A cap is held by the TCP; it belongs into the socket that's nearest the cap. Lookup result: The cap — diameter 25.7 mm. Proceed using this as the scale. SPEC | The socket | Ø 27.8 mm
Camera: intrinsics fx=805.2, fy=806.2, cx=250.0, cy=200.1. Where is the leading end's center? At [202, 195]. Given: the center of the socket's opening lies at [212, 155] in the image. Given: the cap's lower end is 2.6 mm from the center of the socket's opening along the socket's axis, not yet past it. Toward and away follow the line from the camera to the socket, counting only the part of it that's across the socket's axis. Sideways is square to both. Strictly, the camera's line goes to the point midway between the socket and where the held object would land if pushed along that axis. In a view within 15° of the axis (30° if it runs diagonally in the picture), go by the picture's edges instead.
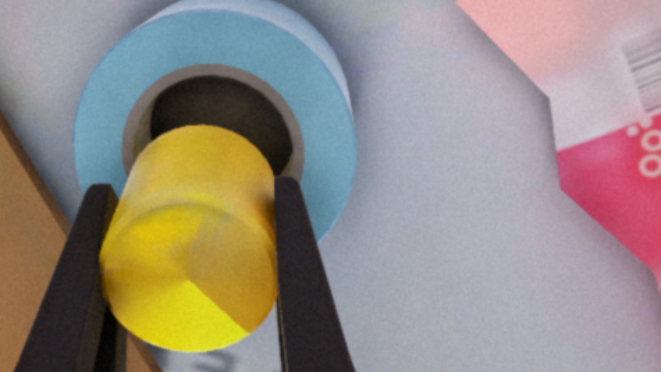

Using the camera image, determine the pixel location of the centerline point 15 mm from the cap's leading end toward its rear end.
[196, 234]
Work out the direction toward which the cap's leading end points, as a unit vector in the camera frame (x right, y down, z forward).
[0.01, -0.41, 0.91]
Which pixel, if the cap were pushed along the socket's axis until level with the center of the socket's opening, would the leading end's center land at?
[204, 190]
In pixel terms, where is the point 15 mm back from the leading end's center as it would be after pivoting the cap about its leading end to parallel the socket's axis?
[189, 228]
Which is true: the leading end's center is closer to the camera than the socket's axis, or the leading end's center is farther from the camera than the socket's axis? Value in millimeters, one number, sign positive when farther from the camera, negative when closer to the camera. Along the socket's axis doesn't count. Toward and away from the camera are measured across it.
6.6
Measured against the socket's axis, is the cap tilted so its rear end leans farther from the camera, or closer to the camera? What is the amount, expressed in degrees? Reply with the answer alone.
2° farther
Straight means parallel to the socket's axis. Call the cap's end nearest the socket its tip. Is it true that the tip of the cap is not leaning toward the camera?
No
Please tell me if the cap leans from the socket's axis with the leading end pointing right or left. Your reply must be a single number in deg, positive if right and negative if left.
-5
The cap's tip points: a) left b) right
a
